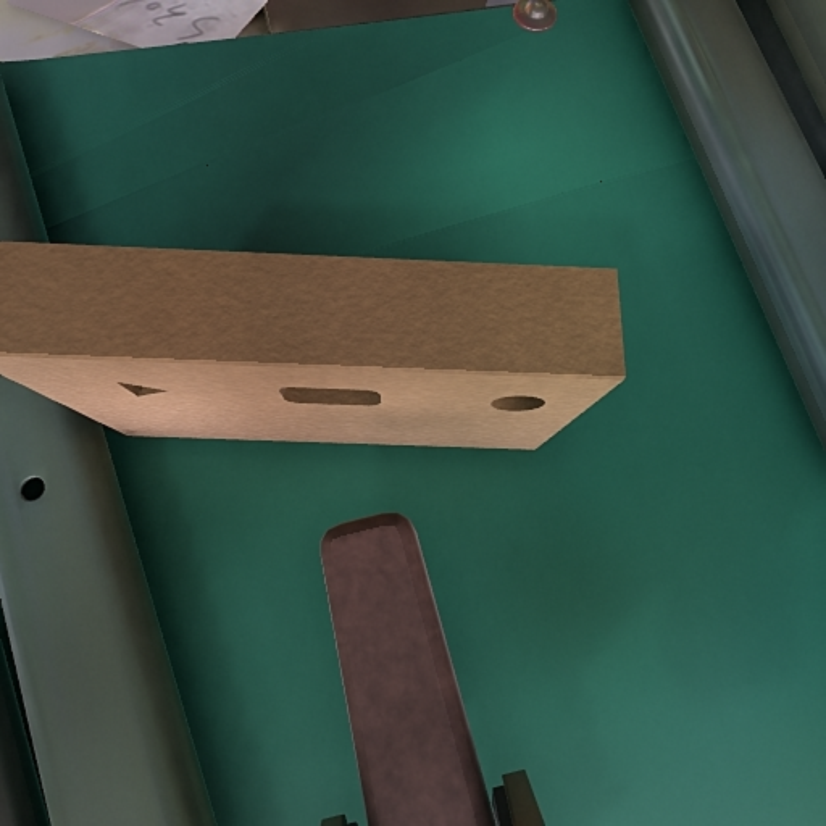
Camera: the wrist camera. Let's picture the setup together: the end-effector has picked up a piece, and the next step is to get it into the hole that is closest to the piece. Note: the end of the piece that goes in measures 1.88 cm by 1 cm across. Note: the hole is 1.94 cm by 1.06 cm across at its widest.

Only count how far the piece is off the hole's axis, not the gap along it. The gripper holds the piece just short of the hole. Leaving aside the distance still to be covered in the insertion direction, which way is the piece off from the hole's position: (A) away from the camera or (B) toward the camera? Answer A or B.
A
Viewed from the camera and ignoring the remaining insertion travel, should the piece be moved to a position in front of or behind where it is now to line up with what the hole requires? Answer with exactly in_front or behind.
in_front
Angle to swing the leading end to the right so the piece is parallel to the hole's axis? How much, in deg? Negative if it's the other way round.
15
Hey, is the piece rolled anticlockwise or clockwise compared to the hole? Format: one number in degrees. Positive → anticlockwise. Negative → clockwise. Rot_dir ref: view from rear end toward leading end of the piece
7
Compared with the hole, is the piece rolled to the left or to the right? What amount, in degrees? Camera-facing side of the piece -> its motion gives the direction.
left, 7°
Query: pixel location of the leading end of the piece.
x=363, y=518
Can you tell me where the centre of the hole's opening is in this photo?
x=331, y=396
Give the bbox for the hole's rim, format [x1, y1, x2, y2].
[279, 387, 380, 405]
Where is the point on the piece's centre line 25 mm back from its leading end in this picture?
x=392, y=652
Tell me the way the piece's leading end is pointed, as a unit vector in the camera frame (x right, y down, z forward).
[-0.24, -0.94, 0.23]
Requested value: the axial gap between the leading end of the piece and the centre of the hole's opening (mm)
22.9 mm
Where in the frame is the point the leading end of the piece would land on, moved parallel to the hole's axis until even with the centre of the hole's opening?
x=369, y=405
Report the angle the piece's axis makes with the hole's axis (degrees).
15°
